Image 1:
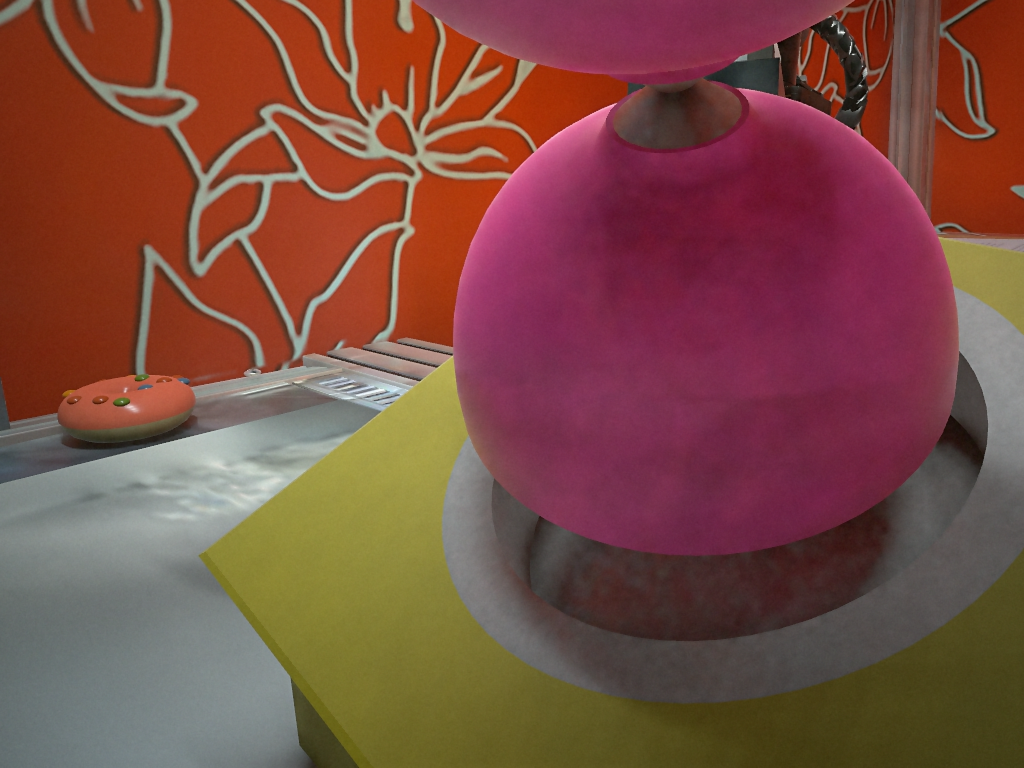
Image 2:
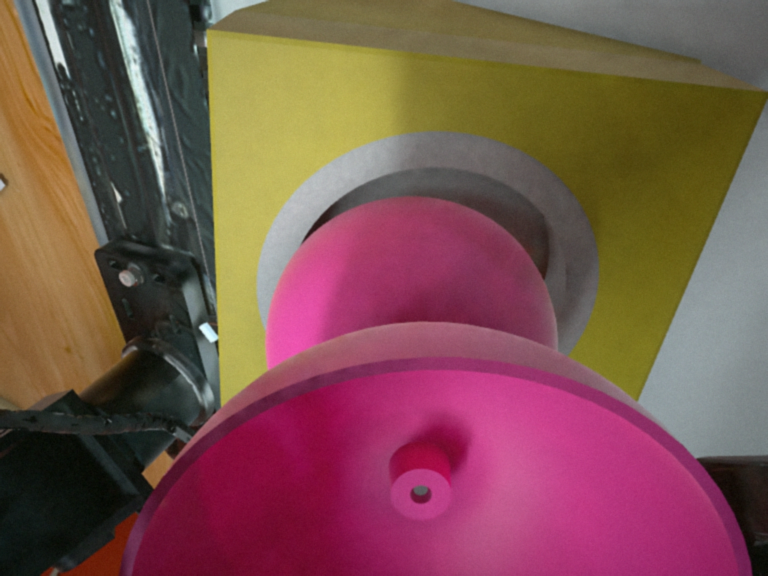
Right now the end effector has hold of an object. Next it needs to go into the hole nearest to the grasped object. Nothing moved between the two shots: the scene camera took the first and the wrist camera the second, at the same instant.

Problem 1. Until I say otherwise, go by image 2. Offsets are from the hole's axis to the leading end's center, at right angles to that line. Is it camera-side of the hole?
No.
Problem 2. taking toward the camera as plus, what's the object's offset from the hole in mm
-4.9 mm
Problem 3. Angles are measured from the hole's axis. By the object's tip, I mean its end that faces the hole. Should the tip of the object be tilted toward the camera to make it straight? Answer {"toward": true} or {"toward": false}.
{"toward": true}
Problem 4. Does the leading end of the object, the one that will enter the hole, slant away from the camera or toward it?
away
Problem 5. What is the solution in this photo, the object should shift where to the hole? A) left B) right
B
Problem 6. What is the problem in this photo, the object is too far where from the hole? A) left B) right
A
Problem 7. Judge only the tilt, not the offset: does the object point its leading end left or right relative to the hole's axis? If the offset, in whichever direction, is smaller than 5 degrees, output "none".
none
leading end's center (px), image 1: (694, 356)
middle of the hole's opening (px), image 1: (716, 435)
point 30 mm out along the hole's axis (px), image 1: (670, 298)
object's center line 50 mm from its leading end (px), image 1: (674, 97)
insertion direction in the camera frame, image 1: [0.36, 0.75, 0.56]
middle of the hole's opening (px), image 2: (427, 299)
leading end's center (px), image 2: (409, 336)
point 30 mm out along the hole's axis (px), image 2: (437, 359)
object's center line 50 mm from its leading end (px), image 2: (416, 425)
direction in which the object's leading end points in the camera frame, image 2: [0.01, -0.31, 0.95]
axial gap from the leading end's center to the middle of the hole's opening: 11.4 mm
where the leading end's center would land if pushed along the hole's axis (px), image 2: (407, 315)
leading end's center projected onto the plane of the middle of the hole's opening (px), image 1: (710, 404)
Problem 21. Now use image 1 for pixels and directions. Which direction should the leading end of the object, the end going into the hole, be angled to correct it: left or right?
right
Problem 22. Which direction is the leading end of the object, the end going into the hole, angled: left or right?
left
